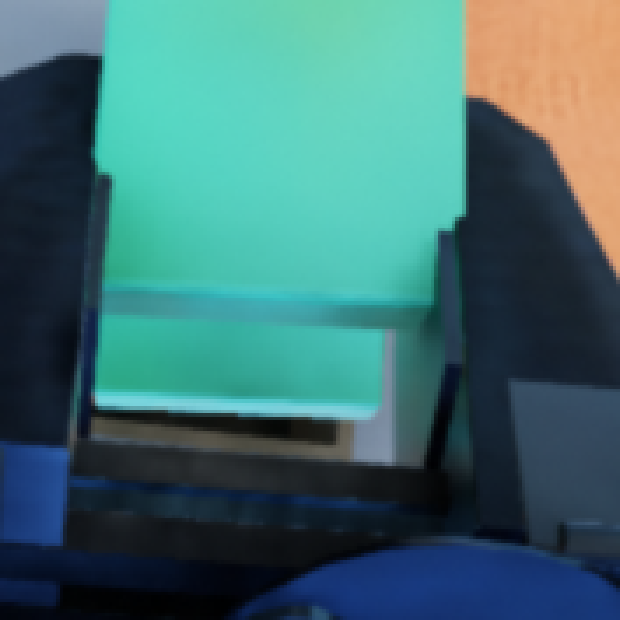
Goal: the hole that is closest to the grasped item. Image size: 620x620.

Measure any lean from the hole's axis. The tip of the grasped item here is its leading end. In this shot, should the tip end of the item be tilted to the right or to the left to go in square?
It should be tilted to the left.
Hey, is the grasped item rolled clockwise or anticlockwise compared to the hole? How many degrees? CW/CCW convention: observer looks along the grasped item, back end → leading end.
Anticlockwise, 2°
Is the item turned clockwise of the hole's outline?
No.
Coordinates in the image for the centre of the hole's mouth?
(220, 300)
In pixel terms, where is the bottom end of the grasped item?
(241, 282)
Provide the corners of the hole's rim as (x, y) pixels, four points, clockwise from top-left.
(108, 158), (351, 198), (337, 446), (75, 415)
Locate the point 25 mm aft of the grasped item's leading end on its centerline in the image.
(255, 227)
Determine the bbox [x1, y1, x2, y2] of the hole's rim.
[75, 158, 351, 446]
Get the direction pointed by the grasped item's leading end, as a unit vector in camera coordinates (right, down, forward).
[-0.11, 0.43, 0.89]
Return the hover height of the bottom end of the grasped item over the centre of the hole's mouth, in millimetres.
8.8 mm
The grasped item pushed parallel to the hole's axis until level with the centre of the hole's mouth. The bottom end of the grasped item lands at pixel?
(220, 298)
